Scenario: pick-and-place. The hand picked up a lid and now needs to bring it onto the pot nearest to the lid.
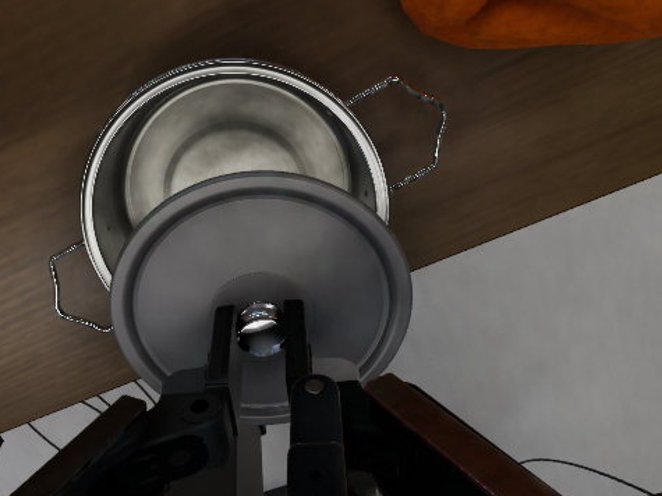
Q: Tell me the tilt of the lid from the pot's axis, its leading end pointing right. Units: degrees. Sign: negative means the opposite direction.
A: -0.4
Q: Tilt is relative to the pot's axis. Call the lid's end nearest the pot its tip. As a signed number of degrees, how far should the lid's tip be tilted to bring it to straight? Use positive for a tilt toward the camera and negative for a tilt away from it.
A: -5.0°
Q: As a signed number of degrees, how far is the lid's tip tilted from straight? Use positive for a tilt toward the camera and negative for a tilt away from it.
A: +5.0°
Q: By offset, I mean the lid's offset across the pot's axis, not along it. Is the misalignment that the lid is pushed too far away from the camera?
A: Yes
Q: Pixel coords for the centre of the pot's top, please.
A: [235, 225]
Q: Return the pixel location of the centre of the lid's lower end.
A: [261, 305]
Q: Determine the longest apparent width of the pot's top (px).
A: 314 px
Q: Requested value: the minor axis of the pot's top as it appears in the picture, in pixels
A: 295 px
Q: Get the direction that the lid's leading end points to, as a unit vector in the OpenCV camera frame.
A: [-0.01, -0.54, 0.84]
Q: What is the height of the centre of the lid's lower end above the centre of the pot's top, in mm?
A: 7.3 mm
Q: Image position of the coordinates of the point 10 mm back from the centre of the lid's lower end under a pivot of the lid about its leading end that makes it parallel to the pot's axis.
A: [262, 320]
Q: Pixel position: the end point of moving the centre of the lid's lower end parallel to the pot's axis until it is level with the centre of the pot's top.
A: [261, 294]
